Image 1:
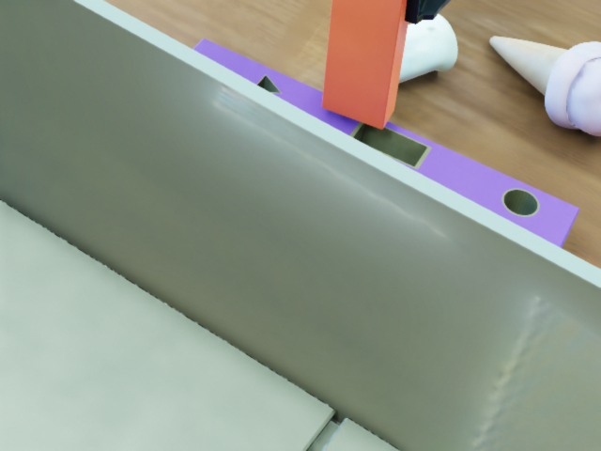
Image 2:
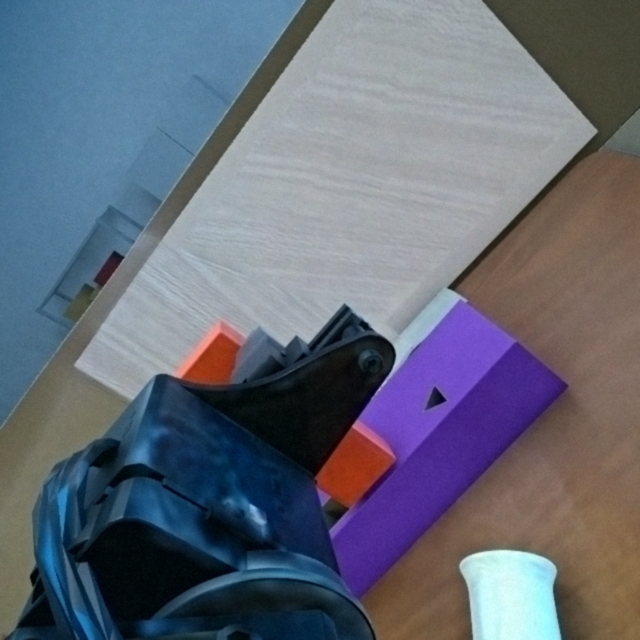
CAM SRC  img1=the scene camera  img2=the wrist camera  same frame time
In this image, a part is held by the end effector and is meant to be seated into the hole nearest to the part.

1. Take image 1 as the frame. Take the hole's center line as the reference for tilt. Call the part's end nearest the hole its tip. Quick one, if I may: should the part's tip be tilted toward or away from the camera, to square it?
Toward

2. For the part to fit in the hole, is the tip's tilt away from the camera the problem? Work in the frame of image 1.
Yes

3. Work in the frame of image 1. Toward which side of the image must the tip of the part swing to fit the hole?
Left

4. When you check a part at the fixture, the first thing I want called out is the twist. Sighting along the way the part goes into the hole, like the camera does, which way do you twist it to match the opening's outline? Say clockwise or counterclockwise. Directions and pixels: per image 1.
clockwise

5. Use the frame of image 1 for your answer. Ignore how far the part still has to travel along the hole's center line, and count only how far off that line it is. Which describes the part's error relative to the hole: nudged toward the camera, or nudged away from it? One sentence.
It's nudged away from the camera.

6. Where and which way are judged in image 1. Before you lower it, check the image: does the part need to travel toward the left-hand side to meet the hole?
No

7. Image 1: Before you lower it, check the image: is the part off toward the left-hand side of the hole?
Yes
